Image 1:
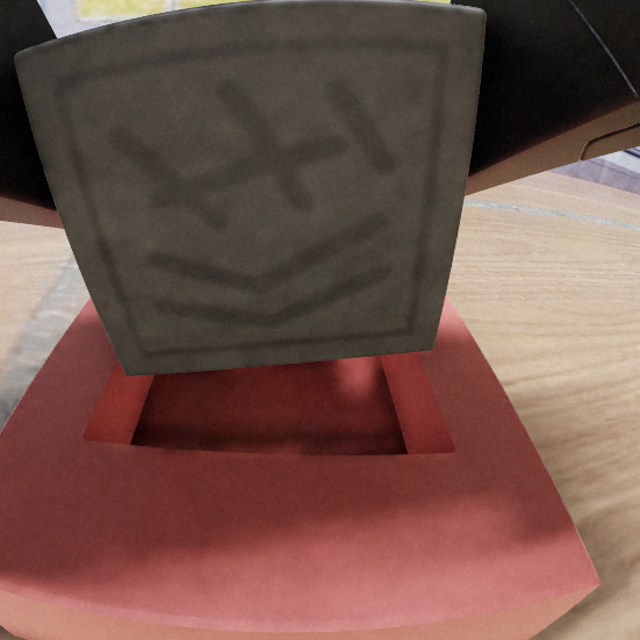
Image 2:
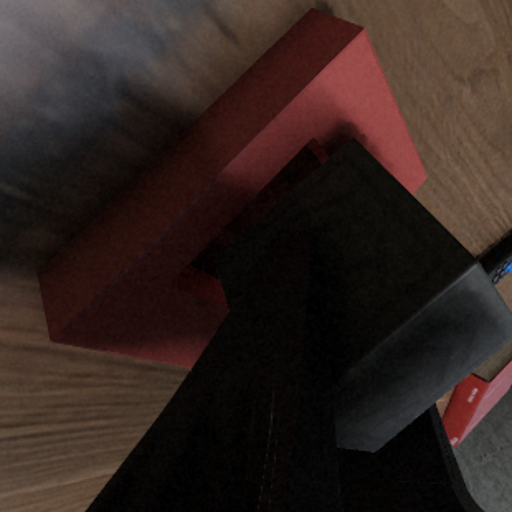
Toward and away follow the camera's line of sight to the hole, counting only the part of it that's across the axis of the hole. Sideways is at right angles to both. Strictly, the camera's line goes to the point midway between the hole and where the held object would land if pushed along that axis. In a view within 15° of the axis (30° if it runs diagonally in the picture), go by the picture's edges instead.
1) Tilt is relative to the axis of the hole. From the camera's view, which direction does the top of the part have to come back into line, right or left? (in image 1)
Right
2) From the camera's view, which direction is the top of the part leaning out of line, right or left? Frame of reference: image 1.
Left
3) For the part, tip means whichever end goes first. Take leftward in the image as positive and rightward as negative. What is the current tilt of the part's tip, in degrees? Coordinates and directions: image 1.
-7°
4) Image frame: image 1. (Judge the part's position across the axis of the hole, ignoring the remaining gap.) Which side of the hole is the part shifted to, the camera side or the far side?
The far side, 11.3 mm.
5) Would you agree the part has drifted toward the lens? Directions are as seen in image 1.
No
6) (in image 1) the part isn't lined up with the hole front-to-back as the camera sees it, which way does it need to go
forward, toward the camera
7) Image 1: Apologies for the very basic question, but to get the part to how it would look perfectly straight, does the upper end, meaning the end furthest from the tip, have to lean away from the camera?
Yes
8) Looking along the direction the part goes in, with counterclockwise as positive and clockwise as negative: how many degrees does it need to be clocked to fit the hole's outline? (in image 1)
-3°
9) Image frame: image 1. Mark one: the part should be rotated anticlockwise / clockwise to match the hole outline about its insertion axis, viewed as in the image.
clockwise
